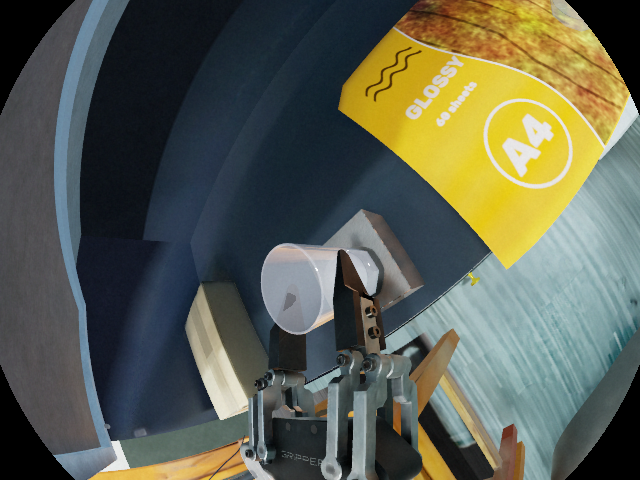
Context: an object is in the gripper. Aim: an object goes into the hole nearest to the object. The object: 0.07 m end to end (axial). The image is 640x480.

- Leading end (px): (355, 274)
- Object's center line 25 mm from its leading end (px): (336, 279)
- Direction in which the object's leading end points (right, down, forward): [0.65, -0.01, 0.76]
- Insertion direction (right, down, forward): [0.66, 0.06, 0.74]
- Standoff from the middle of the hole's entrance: 3.5 mm
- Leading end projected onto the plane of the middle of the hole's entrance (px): (358, 274)

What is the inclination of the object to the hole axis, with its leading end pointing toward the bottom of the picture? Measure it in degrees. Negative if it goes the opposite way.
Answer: -4

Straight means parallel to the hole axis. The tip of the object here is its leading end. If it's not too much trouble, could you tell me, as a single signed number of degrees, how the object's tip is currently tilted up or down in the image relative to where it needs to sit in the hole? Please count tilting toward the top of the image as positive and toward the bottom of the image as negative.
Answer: +4°

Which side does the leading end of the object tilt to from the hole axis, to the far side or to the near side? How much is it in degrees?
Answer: 0°

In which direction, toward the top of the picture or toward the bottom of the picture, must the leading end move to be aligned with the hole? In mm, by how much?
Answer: 0.1 mm down
